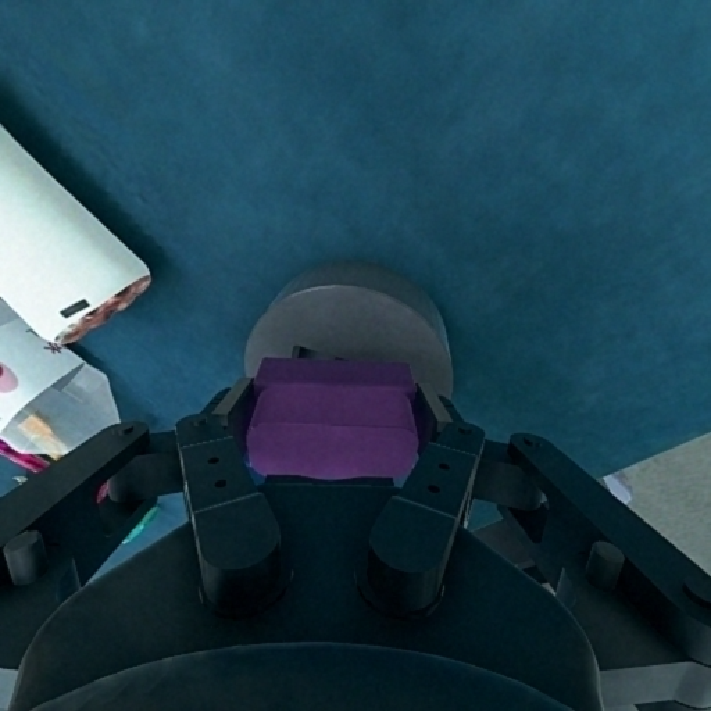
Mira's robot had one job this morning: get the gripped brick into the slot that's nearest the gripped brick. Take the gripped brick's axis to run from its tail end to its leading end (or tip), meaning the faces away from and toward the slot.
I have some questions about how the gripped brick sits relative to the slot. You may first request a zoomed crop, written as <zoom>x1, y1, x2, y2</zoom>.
<zoom>180, 200, 460, 480</zoom>
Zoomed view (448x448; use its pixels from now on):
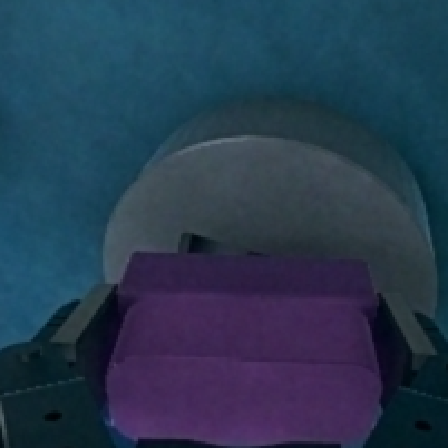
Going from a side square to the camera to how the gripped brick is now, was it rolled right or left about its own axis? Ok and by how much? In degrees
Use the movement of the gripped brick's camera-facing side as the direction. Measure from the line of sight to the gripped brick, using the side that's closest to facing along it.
Left, 0.3 degrees
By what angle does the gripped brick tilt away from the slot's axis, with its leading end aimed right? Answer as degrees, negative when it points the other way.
-8.2
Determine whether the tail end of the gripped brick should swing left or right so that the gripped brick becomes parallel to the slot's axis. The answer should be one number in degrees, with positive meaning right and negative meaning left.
-8.2
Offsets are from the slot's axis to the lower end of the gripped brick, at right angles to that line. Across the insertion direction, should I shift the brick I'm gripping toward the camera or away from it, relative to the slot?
I should shift it away from the camera.
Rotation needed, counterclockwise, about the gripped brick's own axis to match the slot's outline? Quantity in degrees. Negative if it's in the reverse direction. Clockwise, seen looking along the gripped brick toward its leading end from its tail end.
-11.1
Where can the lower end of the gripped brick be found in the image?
(249, 301)
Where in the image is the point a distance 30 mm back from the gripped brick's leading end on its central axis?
(245, 378)
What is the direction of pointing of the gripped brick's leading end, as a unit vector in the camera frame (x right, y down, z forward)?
[-0.02, -0.55, 0.84]
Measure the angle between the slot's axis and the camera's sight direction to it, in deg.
38.6 degrees
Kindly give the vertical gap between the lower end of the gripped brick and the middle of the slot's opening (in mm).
30.3 mm
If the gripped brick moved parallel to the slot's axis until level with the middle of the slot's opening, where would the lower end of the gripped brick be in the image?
(264, 245)
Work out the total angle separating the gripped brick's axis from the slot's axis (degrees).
8.4 degrees
